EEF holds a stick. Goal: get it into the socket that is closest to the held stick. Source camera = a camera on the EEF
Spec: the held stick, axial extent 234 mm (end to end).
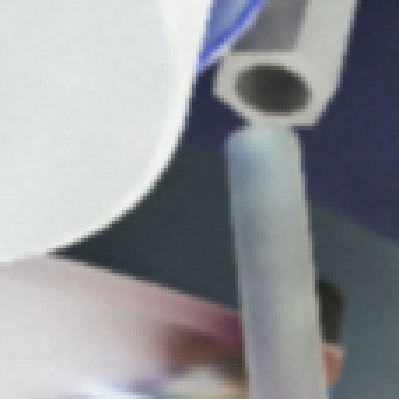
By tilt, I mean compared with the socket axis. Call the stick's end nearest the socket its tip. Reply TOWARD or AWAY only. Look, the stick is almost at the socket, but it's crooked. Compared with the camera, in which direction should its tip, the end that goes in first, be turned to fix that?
AWAY
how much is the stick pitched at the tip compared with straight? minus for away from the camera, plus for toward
+11°
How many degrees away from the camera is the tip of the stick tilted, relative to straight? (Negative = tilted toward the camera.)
-11°
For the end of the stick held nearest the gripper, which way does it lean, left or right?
right
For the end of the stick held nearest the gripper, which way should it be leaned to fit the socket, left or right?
left
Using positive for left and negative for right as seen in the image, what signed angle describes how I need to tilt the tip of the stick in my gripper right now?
-17°
